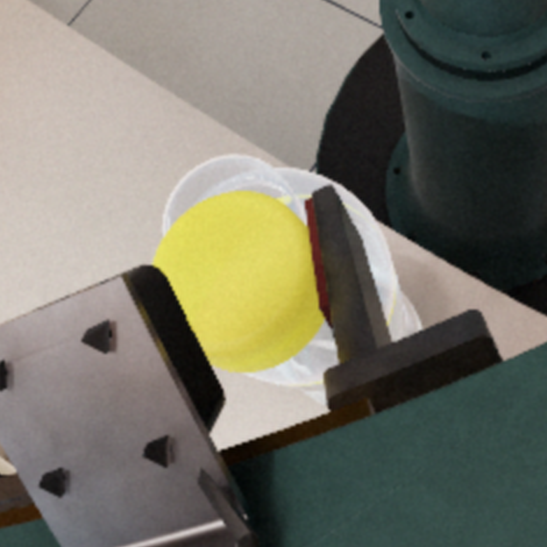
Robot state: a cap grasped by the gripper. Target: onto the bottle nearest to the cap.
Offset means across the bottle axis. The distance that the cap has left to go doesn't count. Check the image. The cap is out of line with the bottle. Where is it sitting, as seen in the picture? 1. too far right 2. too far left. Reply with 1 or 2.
1
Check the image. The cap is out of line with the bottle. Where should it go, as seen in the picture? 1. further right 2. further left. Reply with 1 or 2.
2
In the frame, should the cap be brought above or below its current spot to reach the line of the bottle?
Above
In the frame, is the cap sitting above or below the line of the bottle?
Below
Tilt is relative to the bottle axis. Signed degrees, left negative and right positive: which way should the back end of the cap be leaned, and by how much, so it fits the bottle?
+7°
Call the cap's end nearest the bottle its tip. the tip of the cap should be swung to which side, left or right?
left
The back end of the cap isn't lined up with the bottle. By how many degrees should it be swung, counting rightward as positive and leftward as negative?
+7°
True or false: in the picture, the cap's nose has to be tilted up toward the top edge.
True
